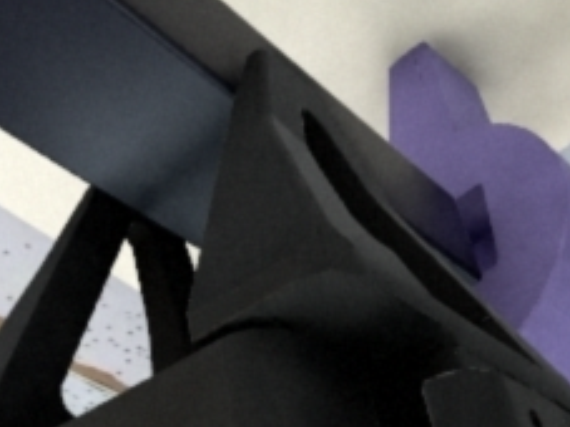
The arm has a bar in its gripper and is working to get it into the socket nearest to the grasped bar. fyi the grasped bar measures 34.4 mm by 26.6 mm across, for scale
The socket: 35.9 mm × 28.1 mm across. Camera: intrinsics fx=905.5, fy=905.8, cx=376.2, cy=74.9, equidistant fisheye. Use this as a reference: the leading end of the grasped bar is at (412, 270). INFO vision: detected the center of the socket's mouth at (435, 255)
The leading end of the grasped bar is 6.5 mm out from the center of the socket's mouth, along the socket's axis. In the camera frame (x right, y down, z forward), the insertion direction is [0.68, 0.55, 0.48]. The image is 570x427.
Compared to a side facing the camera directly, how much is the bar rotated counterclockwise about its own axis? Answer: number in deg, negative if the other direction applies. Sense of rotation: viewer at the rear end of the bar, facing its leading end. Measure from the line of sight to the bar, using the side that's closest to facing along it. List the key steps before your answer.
Across its leading end, its midline runs from (357, 302) to (470, 237)
Square to the camera, that would run from (373, 327) to (451, 214)
So it's rolled about 32° clockwise
=> -32
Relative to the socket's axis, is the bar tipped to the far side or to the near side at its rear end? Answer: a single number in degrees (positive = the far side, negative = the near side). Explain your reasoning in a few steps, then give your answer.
Leading end at (412, 270)
50 mm back along its center line: (287, 184)
If it were straight, that would be at (262, 170)
The difference has a component of 23.2 px to the near side
At about 2.14 px/mm, that's 23.2 / 2.14 = 10.8 mm
Its rear end leans asin(10.8 / 50) = 12° that way, so its leading end points to the far side
=> -12
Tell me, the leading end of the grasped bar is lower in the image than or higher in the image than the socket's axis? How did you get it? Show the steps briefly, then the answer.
Leading end at (412, 270), socket at (435, 255)
Gap along the axis ≈ 6.5 mm
Pushed straight in, it lands at (429, 281)
Its miss has a component of 25.0 px toward the bottom of the picture
Scale that way ≈ 3.92 px/mm
Offset = 25.0 / 3.92 = 6.4 mm
=> lower
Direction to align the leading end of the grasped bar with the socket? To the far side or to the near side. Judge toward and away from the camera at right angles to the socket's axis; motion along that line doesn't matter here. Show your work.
Leading end at (412, 270), socket at (435, 255)
Gap along the axis ≈ 6.5 mm
Pushed straight in, it lands at (429, 281)
Its miss has a component of 9.5 px to the near side
Scale that way ≈ 2.45 px/mm
Offset = 9.5 / 2.45 = 3.9 mm
=> far side
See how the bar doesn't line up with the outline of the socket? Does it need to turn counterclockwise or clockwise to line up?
clockwise
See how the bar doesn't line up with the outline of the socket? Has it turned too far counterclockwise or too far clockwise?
counterclockwise
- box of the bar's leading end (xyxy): [347, 196, 486, 346]
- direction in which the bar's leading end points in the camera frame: [0.56, 0.51, 0.65]
